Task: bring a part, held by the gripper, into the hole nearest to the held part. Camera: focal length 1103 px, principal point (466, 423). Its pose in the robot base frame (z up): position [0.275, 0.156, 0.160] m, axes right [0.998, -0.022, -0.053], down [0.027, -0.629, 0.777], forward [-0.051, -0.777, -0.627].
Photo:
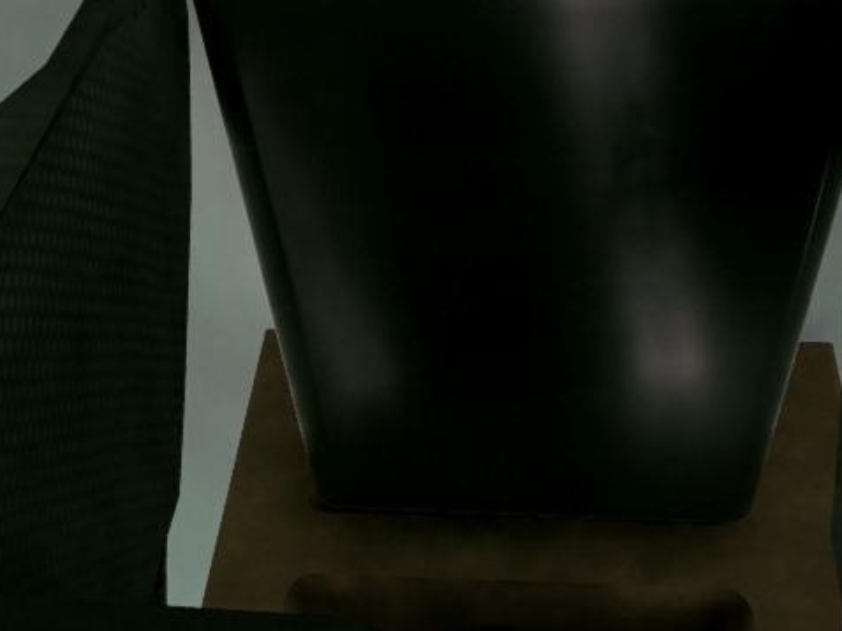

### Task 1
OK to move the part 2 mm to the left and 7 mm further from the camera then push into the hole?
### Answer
Yes. It's already straight, so go ahead.
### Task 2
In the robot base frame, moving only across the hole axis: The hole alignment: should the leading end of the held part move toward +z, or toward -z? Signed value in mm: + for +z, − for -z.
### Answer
-7
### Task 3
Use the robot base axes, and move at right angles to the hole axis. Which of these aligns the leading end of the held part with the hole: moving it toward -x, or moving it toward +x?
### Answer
-x
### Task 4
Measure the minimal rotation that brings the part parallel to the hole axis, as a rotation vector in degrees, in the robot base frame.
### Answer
[0, 0, -1]
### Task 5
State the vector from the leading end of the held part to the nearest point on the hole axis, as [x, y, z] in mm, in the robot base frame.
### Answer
[-1.9, 0.0, -7.5]
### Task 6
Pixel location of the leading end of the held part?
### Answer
(530, 498)
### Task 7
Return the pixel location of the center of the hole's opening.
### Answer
(520, 484)
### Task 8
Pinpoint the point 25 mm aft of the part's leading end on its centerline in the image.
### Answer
(532, 405)
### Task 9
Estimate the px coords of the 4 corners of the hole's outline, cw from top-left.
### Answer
(312, 444), (734, 457), (742, 526), (300, 511)
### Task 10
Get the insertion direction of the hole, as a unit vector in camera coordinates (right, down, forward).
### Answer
[0.02, 0.63, 0.78]
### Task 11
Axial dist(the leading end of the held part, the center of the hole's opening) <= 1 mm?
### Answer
no
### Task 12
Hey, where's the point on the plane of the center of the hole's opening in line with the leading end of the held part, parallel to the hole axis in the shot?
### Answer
(530, 518)
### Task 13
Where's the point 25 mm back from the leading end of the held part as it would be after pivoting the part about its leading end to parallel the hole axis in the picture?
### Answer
(534, 405)
